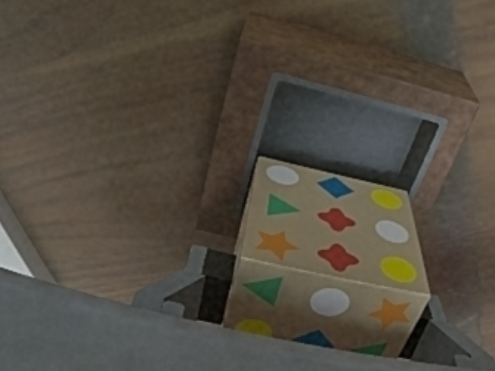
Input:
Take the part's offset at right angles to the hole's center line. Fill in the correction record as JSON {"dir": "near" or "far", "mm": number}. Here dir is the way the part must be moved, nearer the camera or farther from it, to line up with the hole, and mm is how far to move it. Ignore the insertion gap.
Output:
{"dir": "near", "mm": 25}
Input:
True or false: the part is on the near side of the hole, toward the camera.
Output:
False
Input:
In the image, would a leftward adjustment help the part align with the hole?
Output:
No
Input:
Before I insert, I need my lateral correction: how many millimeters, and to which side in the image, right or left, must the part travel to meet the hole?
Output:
8 mm, right
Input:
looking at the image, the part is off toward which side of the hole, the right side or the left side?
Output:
the left side
